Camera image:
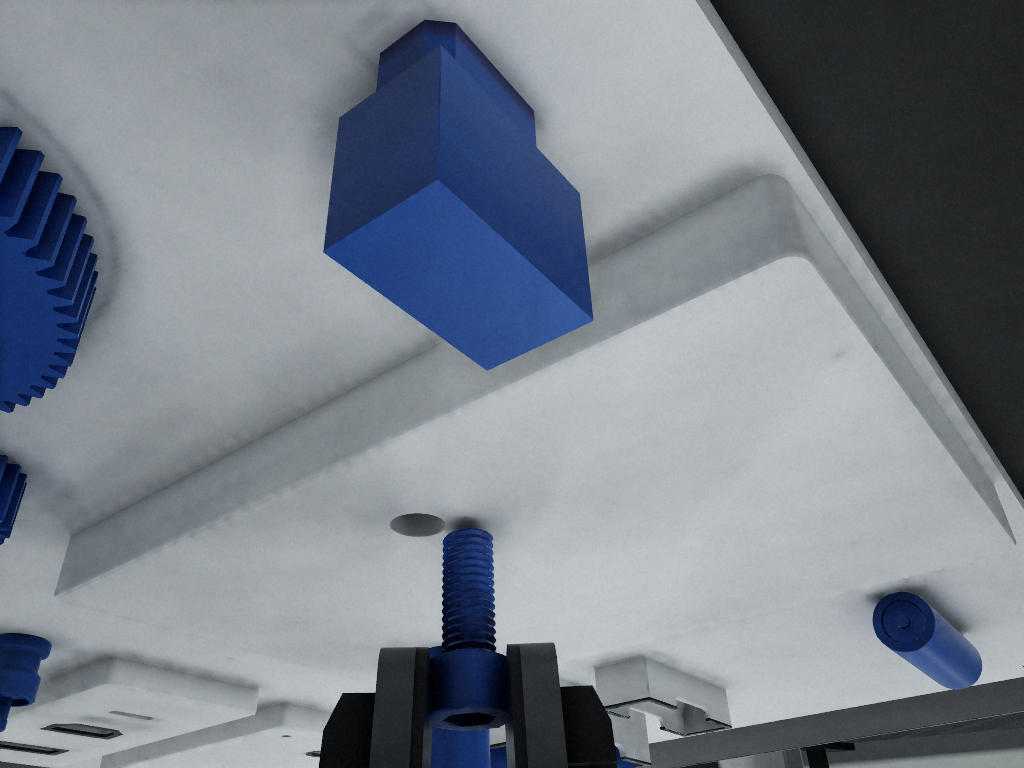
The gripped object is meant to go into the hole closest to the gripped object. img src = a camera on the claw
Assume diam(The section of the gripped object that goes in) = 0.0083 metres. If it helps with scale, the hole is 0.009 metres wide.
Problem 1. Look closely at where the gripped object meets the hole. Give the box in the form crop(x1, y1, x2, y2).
crop(310, 478, 600, 768)
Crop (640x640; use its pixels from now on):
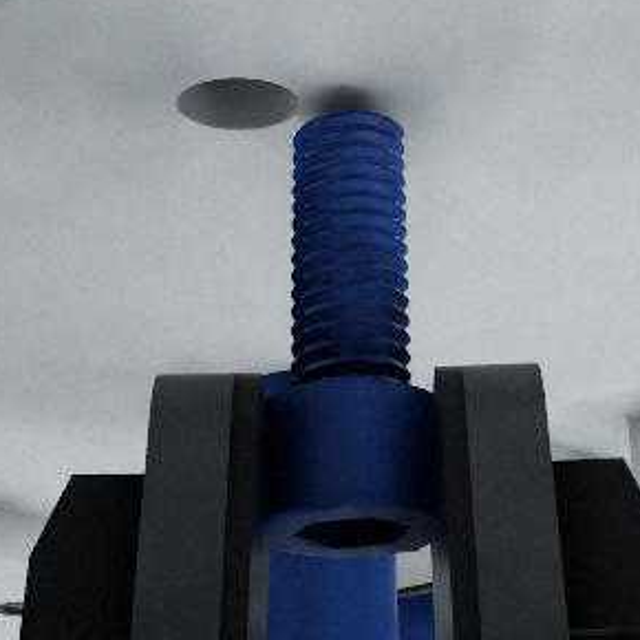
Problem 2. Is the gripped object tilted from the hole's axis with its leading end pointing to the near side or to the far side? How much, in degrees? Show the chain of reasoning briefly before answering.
Leading end at [348, 132]
20 mm back along its center line: [347, 401]
If it were straight, that would be at [349, 404]
The difference has a component of 3.4 px to the near side
At about 4.28 px/mm, that's 3.4 / 4.28 = 0.8 mm
Its rear end leans asin(0.8 / 20) = 2° that way, so its leading end points to the far side
Final answer: far side, 2°
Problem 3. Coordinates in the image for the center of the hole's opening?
[238, 106]
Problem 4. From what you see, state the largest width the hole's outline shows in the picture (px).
121 px
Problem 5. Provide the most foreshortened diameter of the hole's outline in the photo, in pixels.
51 px
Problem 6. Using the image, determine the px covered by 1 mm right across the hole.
13.4
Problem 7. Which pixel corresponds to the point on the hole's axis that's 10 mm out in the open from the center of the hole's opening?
[233, 234]
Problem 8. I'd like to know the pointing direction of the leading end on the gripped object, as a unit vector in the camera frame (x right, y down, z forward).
[-0.03, -0.80, 0.59]
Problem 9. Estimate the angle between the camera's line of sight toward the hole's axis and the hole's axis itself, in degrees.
65°
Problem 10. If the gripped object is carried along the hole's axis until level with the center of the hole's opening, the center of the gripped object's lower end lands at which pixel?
[348, 103]
